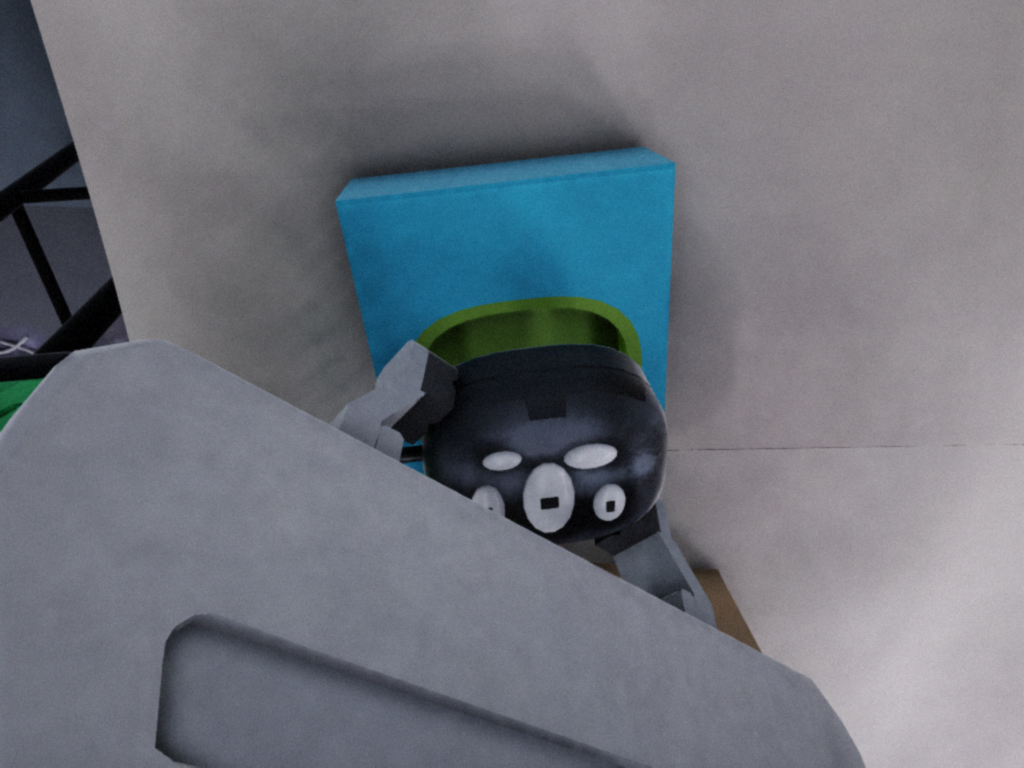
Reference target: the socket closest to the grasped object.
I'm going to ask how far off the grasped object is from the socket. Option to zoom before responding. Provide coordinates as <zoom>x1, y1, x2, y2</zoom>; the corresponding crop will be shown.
<zoom>320, 170, 690, 540</zoom>
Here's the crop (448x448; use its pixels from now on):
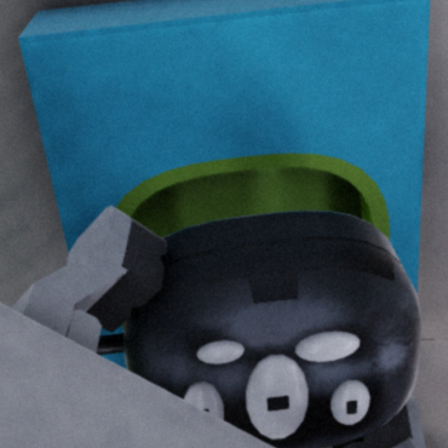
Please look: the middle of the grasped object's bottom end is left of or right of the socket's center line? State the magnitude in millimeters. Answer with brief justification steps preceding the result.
Leading end at [263, 305], socket at [250, 267]
Gap along the axis ≈ 20.7 mm
Pushed straight in, it lands at [253, 264]
Its miss has a component of 3.6 px right
Scale that way ≈ 3.68 px/mm
Offset = 3.6 / 3.68 = 1.0 mm
So: right, 1.0 mm
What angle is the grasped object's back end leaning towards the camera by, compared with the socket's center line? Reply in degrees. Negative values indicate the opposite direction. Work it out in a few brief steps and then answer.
Leading end at [263, 305]
30 mm back along its center line: [282, 390]
If it were straight, that would be at [281, 383]
The difference has a component of 7.6 px away from the camera
At about 3.67 px/mm, that's 7.6 / 3.67 = 2.1 mm
Its back end leans asin(2.1 / 30) = 4° that way, so its leading end points towards the camera
So: -4
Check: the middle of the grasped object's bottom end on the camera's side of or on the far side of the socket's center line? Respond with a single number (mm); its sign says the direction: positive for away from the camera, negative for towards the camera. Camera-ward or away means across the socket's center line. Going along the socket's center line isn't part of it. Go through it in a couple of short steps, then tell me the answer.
Leading end at [263, 305], socket at [250, 267]
Gap along the axis ≈ 20.7 mm
Pushed straight in, it lands at [253, 264]
Its miss has a component of 2.7 px towards the camera
Scale that way ≈ 3.17 px/mm
Offset = 2.7 / 3.17 = 0.9 mm
So: -0.9
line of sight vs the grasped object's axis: 38°
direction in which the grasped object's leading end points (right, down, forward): [-0.10, -0.55, 0.83]
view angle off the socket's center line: 31°
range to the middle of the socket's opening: 19.6 cm
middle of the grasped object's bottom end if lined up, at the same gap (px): [260, 309]
